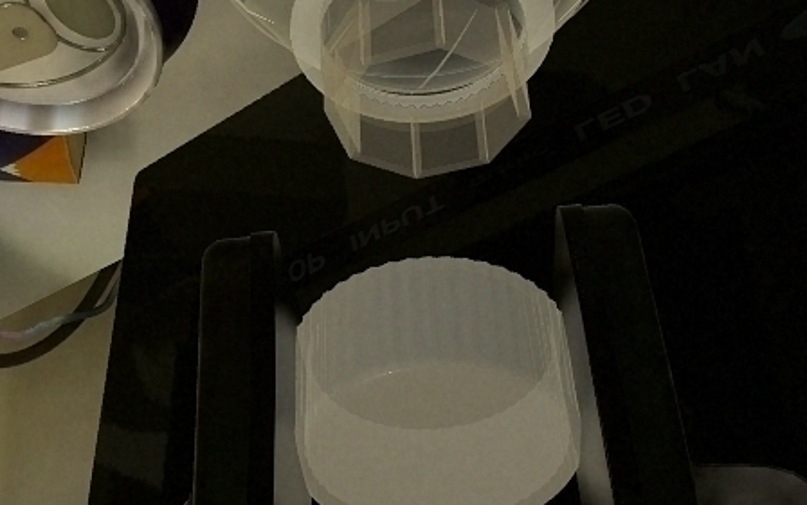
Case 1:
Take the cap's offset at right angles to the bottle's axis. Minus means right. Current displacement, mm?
2 mm
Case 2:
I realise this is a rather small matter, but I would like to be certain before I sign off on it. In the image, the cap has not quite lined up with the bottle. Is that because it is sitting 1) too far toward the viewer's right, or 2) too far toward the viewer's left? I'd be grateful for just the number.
2
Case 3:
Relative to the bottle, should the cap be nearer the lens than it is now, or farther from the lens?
Nearer
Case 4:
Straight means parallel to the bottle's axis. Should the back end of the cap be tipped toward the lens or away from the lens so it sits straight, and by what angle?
Away from the lens, 11.8°
